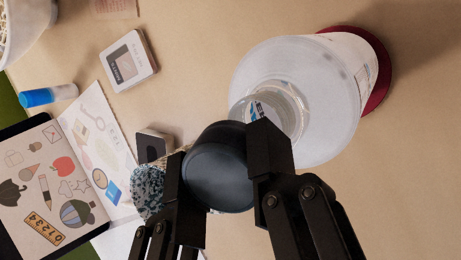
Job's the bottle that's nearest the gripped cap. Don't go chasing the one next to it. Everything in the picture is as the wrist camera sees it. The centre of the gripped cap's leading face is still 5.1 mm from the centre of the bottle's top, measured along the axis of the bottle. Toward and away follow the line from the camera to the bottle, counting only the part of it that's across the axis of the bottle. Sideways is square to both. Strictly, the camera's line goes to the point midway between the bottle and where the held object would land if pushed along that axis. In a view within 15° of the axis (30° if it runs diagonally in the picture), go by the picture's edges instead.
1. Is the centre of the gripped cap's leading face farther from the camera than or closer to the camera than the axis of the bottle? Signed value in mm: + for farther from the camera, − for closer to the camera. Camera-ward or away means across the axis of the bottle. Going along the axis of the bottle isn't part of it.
10.6
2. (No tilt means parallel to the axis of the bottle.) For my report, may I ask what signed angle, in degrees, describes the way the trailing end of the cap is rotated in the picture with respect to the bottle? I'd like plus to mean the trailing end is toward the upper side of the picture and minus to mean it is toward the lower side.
-15°
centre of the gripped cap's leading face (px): [234, 154]
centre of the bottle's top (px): [253, 129]
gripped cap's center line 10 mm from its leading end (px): [226, 169]
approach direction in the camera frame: [0.48, -0.29, 0.83]
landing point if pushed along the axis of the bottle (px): [240, 149]
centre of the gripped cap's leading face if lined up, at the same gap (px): [248, 132]
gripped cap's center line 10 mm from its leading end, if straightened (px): [222, 163]
